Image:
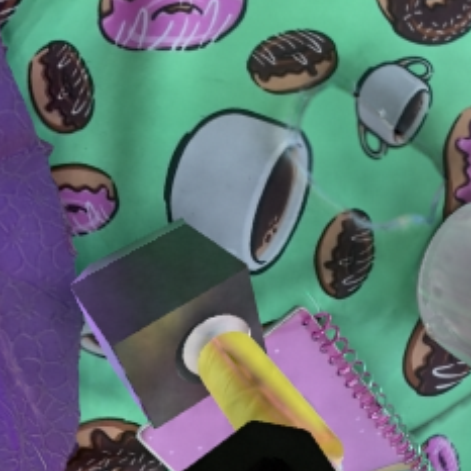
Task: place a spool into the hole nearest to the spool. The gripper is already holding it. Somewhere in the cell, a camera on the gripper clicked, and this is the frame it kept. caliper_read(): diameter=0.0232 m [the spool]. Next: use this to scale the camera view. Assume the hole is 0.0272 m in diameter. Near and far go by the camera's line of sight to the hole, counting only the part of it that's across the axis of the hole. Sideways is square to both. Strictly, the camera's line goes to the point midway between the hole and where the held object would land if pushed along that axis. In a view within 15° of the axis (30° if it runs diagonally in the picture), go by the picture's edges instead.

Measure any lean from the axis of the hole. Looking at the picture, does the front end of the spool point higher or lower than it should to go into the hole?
higher
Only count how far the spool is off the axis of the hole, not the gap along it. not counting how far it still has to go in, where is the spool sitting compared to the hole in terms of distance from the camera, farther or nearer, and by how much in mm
nearer, 6 mm
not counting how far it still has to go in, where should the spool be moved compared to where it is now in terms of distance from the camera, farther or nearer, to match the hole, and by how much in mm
farther, 6 mm
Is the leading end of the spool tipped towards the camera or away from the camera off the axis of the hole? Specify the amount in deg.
away, 6°
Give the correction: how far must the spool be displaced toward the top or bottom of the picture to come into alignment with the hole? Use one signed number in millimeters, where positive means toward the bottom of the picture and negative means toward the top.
+2 mm
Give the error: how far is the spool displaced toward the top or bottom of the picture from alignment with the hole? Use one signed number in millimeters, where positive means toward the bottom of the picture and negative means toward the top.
-2 mm
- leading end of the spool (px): (216, 345)
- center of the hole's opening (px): (211, 349)
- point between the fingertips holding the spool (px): (272, 458)
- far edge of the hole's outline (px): (230, 368)
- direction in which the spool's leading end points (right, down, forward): [-0.36, -0.44, 0.82]
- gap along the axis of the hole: 6 mm
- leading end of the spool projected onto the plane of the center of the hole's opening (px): (207, 336)
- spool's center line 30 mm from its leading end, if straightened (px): (275, 402)
